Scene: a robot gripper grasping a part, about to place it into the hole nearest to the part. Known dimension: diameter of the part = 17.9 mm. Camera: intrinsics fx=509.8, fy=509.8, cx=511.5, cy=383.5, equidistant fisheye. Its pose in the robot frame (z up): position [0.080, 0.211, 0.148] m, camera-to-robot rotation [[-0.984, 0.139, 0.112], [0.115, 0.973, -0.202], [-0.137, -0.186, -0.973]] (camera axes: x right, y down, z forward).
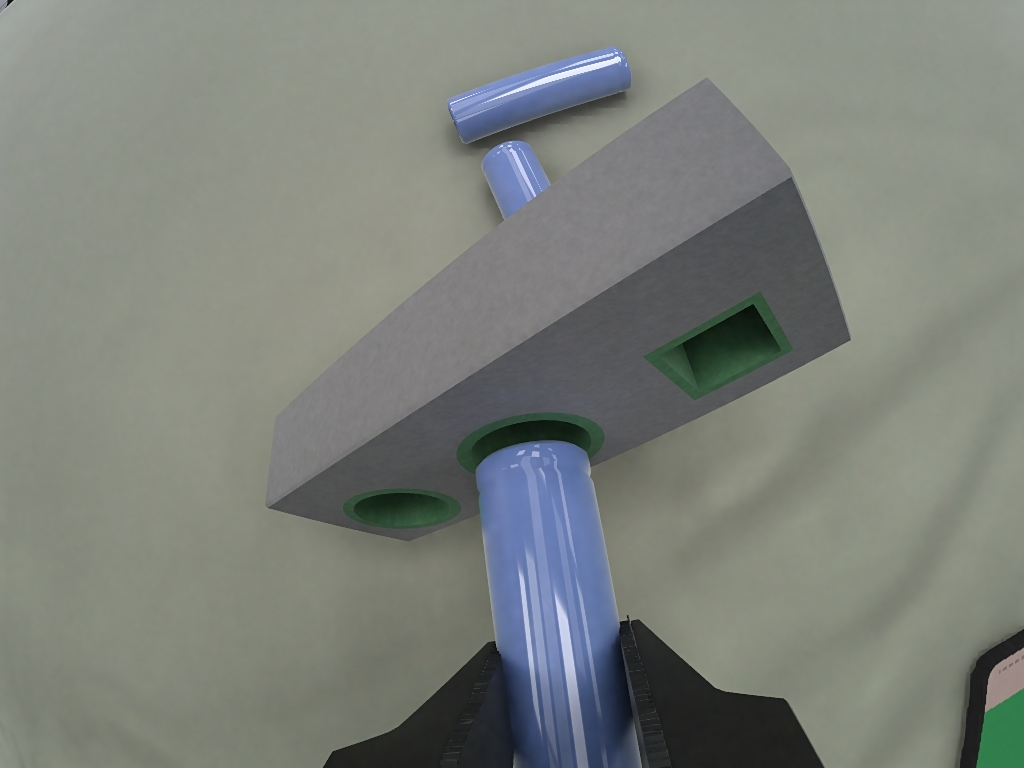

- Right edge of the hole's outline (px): [591, 441]

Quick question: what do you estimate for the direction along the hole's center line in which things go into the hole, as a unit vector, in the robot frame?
[0.05, -0.93, -0.36]

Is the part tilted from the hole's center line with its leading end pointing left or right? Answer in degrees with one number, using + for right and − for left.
-1

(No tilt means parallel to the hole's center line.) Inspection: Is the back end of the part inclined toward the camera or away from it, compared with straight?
The back end is inclined 4° away from the camera.

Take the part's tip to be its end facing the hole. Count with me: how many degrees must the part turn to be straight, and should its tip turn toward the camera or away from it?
4 degrees, away from the camera.
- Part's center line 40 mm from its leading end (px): [570, 716]

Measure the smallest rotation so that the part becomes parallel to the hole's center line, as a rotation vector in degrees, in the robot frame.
[4, 0, 0]

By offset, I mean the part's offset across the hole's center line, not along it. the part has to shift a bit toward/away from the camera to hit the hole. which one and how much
away, 2 mm
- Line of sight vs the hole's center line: 64°
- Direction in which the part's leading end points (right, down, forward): [-0.13, -0.86, 0.49]
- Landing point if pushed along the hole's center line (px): [528, 444]
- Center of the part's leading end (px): [531, 460]

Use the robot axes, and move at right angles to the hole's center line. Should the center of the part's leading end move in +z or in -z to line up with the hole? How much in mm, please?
-z, 2 mm
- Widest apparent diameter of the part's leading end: 113 px
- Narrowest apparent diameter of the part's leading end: 39 px
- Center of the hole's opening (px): [531, 450]
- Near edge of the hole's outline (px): [527, 421]
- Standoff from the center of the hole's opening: 3 mm
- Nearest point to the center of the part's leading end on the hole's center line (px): [533, 466]
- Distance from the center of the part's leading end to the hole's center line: 2 mm
